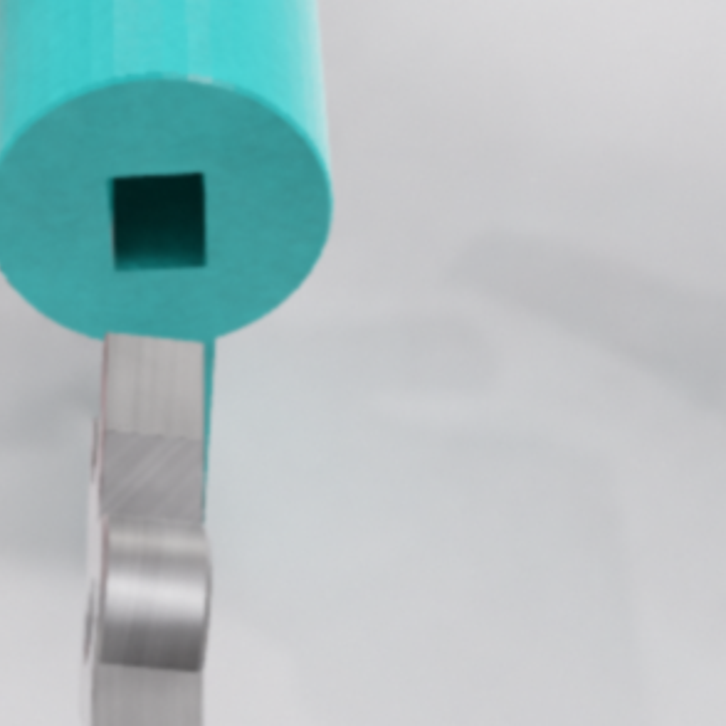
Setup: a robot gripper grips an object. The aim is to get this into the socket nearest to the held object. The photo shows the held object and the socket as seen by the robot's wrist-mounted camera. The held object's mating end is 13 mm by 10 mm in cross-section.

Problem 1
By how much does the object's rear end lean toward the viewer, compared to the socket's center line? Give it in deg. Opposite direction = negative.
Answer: 6
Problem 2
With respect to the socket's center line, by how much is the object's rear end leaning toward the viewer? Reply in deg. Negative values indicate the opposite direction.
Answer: 6
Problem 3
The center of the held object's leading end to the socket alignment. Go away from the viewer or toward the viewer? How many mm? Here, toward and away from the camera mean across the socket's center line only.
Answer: Away, 8 mm
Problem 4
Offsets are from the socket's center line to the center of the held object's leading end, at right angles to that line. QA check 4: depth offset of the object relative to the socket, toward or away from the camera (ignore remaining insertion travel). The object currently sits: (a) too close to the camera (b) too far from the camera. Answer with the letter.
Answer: a
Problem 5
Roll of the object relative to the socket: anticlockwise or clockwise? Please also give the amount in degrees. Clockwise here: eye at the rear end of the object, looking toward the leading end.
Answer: Clockwise, 10°
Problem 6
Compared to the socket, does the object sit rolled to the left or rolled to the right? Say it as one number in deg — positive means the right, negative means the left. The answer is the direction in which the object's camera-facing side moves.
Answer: 10
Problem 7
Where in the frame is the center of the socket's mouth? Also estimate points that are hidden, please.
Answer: [157, 223]
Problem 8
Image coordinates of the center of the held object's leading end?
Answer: [146, 385]
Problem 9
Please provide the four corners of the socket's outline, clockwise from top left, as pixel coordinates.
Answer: [106, 177], [204, 172], [206, 267], [113, 271]
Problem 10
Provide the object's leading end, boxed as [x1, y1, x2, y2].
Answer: [91, 330, 204, 437]
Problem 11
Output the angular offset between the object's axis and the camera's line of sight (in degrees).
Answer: 41°
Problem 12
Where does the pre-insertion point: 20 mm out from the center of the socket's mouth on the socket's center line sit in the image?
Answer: [160, 352]
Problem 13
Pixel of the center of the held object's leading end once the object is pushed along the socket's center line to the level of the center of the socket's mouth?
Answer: [142, 164]
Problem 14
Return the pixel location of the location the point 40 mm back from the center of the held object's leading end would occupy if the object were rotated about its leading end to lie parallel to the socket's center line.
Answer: [150, 708]
